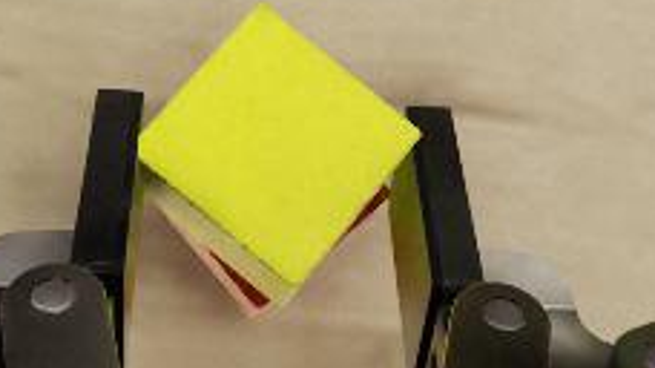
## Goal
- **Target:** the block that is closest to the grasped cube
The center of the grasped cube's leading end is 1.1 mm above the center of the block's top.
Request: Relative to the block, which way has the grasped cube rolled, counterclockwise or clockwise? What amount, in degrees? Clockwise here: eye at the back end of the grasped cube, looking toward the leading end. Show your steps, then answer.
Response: Across its leading end, its midline runs from (195, 122) to (337, 240)
Matched to the block, that would run from (206, 112) to (326, 251)
So it's rolled about 10° counterclockwise
Answer: Counterclockwise, 10°
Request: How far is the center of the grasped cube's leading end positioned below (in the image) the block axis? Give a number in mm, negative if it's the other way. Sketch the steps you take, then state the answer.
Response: Leading end at (265, 181), block at (267, 181)
Gap along the axis ≈ 1.1 mm
Pushed straight on, it lands at (265, 182)
Its miss has a component of 1.2 px down in the image
Scale that way ≈ 6.09 px/mm
Offset = 1.2 / 6.09 = 0.2 mm
Answer: +0.2
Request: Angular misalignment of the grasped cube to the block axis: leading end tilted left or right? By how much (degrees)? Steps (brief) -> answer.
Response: Leading end at (265, 181)
20 mm back along its center line: (273, 154)
If it were straight, that would be at (272, 160)
The difference has a component of 0.8 px right
At about 6.85 px/mm, that's 0.8 / 6.85 = 0.1 mm
Its back end leans asin(0.1 / 20) = 0° that way
Answer: 0°
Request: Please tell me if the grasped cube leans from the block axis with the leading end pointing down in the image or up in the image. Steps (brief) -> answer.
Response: Leading end at (265, 181)
20 mm back along its center line: (273, 154)
If it were straight, that would be at (272, 160)
The difference has a component of 5.6 px up in the image
At about 6.76 px/mm, that's 5.6 / 6.76 = 0.8 mm
Its back end leans asin(0.8 / 20) = 2° that way, so its leading end points down in the image
Answer: Down
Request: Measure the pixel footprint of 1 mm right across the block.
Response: 6.1
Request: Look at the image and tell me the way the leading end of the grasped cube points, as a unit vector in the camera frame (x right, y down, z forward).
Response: [-0.10, 0.26, 0.96]
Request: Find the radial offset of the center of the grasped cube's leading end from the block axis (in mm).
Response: 0.4 mm
